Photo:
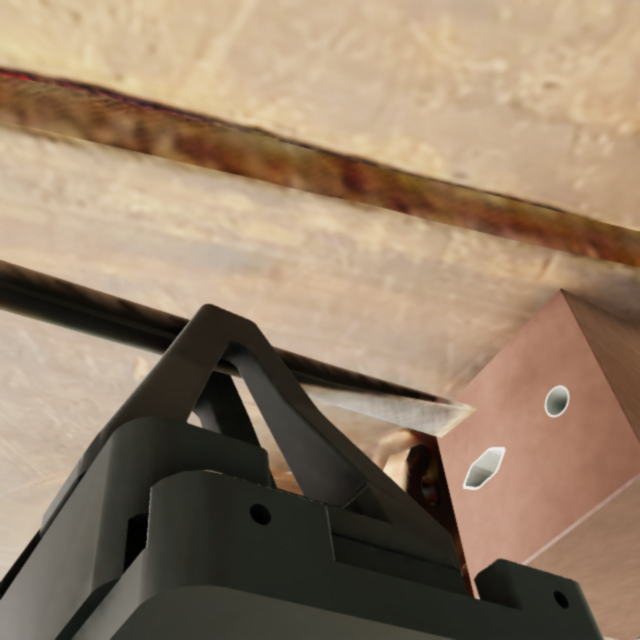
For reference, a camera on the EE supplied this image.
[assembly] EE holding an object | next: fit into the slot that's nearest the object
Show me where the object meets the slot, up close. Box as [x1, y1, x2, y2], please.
[320, 250, 620, 550]
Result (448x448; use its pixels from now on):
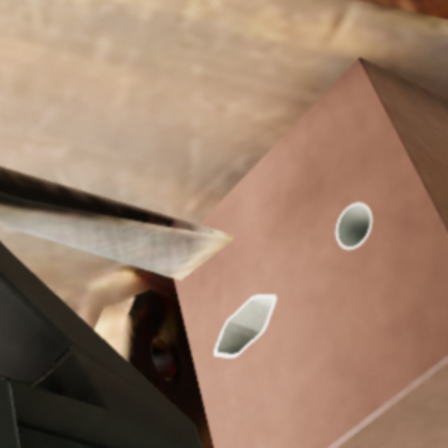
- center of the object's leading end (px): (205, 257)
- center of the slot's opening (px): (244, 326)
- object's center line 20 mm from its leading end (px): (129, 234)
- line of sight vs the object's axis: 48 degrees
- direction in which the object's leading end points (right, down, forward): [0.83, 0.29, 0.48]
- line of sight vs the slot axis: 53 degrees
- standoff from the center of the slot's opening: 18 mm
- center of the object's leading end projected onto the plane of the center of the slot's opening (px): (276, 284)

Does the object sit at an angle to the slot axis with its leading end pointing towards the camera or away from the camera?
away

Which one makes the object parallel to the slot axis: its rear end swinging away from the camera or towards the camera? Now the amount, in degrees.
7 degrees away

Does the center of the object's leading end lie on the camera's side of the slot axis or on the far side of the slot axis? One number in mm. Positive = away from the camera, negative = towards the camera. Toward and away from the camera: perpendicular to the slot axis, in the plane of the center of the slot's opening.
-6

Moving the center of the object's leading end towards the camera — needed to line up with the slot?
no

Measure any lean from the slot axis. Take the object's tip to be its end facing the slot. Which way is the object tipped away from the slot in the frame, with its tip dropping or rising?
rising
